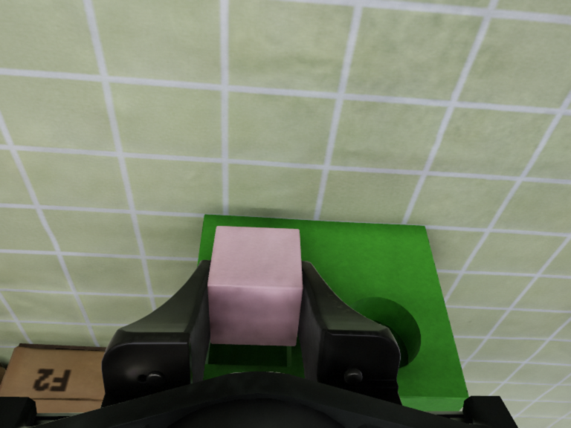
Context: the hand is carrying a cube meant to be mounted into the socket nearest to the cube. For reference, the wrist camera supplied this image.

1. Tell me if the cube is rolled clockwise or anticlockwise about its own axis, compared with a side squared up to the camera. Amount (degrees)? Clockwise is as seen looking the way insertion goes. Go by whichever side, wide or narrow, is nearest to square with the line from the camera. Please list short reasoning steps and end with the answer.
Across its leading end, its midline runs from (214, 311) to (294, 314)
Square to the camera, that would run from (214, 311) to (294, 313)
So it's rolled about 0°
Answer: 0°
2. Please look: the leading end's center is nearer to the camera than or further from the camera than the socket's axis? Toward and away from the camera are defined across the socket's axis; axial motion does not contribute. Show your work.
Leading end at (254, 312), socket at (249, 326)
Gap along the axis ≈ 4.9 mm
Pushed straight in, it lands at (254, 318)
Its miss has a component of 8.1 px further from the camera
Scale that way ≈ 2.03 px/mm
Offset = 8.1 / 2.03 = 4.0 mm
Answer: Further
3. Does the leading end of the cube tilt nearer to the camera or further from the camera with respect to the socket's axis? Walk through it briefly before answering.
If it were straight, the cube would be seen about 30° from end-on
It's seen about 41° from end-on
Its back end leans 41 - 30 = 11° further from the camera, so its leading end points nearer to the camera
Answer: Nearer
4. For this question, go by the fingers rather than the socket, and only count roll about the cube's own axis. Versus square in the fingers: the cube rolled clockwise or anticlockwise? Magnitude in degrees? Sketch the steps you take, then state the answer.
Across its leading end, its midline runs from (214, 311) to (294, 314)
Square in the fingers, that would run from (214, 312) to (294, 313)
So it's rolled about 1° clockwise
Answer: Clockwise, 1°
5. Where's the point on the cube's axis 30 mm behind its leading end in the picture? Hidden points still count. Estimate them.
(256, 263)
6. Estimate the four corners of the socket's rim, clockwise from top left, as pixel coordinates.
(212, 289), (290, 293), (291, 366), (204, 364)
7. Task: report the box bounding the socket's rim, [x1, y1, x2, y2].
[204, 289, 291, 366]
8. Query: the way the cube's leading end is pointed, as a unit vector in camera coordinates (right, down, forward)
[-0.06, 0.79, 0.61]
